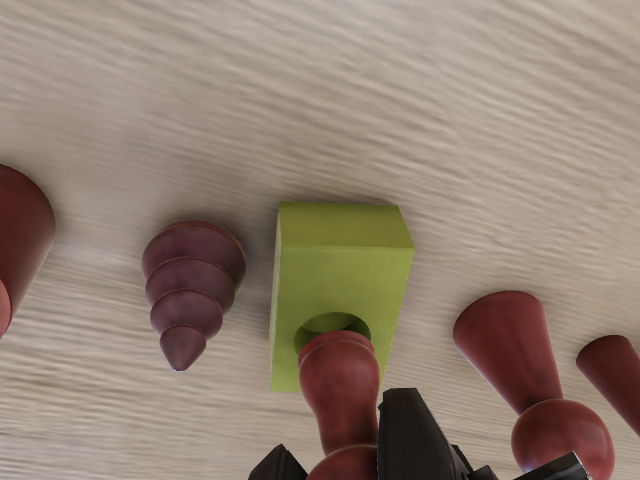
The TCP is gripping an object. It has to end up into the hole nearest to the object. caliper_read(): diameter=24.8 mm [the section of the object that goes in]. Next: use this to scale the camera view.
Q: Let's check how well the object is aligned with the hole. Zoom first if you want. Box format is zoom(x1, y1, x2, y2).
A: zoom(220, 210, 490, 480)
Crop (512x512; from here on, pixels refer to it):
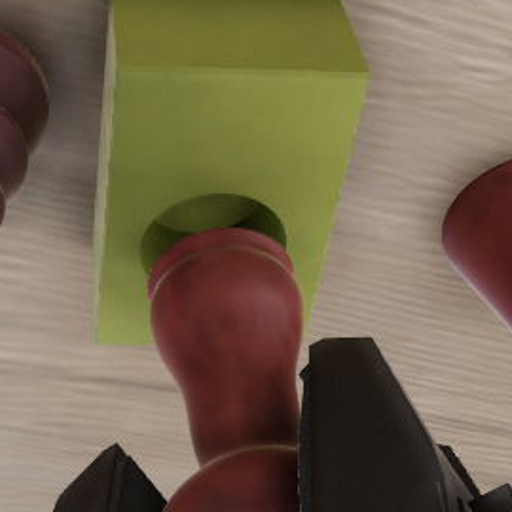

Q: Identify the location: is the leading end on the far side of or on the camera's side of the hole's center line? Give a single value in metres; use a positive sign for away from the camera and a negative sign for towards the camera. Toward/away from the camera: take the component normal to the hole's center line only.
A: -0.0046

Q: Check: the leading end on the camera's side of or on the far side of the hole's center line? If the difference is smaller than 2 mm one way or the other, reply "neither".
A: Camera's side

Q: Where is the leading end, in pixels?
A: x=220, y=279

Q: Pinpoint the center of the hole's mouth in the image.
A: x=213, y=248

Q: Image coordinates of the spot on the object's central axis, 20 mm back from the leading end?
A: x=237, y=375

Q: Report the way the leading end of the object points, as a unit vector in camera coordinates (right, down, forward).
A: [-0.10, -0.55, 0.83]

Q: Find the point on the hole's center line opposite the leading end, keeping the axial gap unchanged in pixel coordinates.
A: x=221, y=298

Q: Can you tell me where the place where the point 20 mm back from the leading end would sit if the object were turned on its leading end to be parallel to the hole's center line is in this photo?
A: x=236, y=377

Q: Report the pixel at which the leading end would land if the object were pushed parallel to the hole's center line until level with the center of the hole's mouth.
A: x=212, y=230
